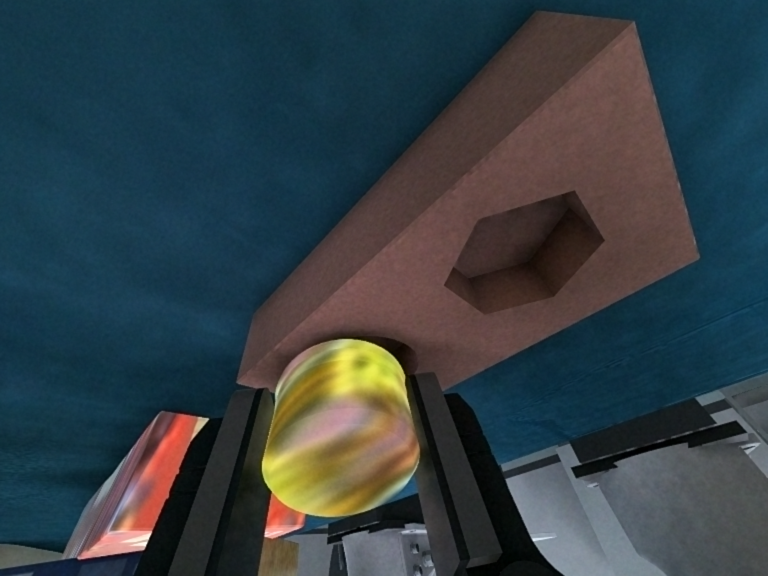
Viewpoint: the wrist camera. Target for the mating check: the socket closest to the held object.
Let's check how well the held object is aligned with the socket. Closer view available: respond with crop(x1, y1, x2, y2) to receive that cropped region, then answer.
crop(150, 286, 440, 576)
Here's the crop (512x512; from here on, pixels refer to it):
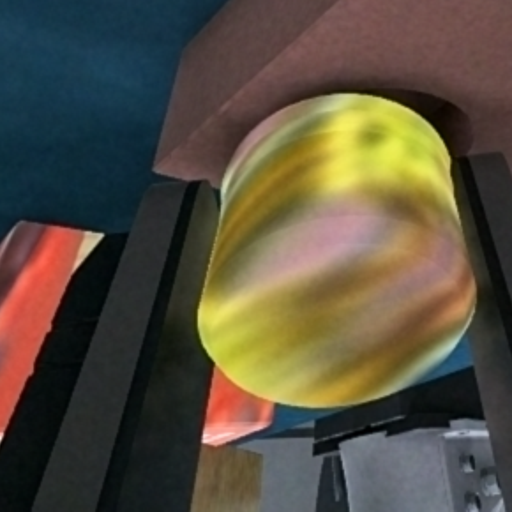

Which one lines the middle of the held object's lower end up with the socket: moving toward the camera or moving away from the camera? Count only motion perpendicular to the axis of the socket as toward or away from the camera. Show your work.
Leading end at x=339, y=184, socket at x=371, y=150
Gap along the axis ≈ 8.9 mm
Pushed straight in, it lands at x=339, y=134
Its miss has a component of 17.8 px toward the camera
Scale that way ≈ 3.02 px/mm
Offset = 17.8 / 3.02 = 5.9 mm
So: away

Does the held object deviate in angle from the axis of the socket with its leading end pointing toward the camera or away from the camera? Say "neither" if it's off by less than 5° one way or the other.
away

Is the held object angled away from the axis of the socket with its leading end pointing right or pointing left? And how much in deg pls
0°
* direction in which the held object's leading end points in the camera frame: [-0.13, -0.41, 0.90]
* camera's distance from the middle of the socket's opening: 9.7 cm
